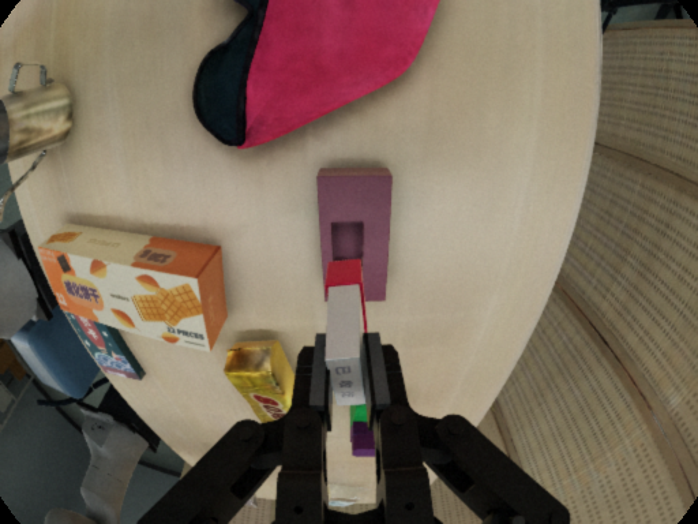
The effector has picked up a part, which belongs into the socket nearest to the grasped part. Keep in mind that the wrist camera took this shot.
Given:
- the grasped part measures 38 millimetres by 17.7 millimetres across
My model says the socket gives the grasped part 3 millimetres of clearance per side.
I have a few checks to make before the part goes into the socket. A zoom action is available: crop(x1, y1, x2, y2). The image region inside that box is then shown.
crop(170, 130, 490, 450)
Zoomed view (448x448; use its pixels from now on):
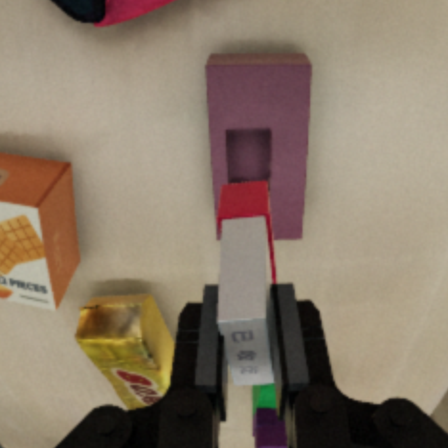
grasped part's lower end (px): (249, 222)
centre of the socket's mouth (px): (248, 166)
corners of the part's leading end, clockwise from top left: (220, 184), (267, 179), (275, 256), (234, 259)
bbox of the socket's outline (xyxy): [225, 128, 271, 200]
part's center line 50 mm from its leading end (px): (248, 317)
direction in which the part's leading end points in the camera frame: [0.00, -0.51, 0.86]
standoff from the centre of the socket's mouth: 61.4 mm
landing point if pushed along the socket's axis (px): (248, 154)
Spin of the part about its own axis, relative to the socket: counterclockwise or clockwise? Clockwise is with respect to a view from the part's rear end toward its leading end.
counterclockwise
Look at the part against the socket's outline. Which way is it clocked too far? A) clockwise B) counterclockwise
B
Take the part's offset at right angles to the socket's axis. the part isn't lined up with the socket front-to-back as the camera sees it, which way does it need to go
back, away from the camera
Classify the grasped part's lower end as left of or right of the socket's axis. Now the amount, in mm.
0.0 mm
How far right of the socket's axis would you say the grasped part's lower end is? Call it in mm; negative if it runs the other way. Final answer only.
0.0
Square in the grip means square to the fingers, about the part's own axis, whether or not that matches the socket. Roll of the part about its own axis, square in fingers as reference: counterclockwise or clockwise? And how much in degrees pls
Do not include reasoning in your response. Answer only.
counterclockwise, 6.2°
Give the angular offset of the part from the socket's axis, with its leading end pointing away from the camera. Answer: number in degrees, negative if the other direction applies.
0.2
